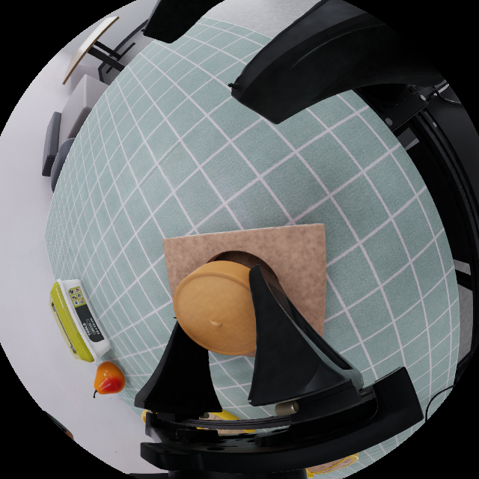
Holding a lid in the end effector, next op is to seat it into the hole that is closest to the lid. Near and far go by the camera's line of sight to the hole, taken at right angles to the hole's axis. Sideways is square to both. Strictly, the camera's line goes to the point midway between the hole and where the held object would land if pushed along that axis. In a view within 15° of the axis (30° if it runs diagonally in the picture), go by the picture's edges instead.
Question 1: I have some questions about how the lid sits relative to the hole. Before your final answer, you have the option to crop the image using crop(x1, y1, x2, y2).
crop(150, 200, 310, 360)
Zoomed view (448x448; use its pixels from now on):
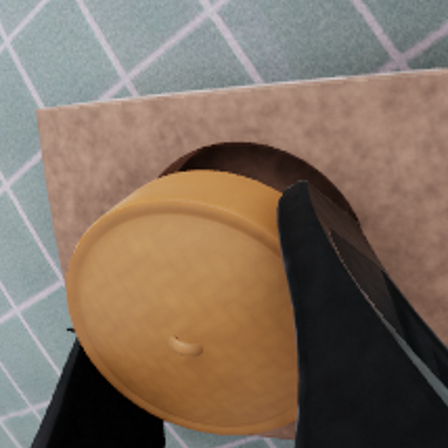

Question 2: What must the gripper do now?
Swing the lid's rear end 6° left, pivoting on its leading end. Move the lid 4 mm toward the camera. Then push it straight in.
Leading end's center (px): (217, 293)
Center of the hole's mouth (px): (243, 264)
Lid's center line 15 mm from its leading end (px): (196, 328)
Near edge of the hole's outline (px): (321, 172)
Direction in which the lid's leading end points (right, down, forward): [0.24, -0.19, 0.95]
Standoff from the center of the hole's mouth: 12 mm
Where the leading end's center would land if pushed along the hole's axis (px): (233, 274)
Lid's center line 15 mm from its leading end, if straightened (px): (191, 321)
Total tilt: 7°
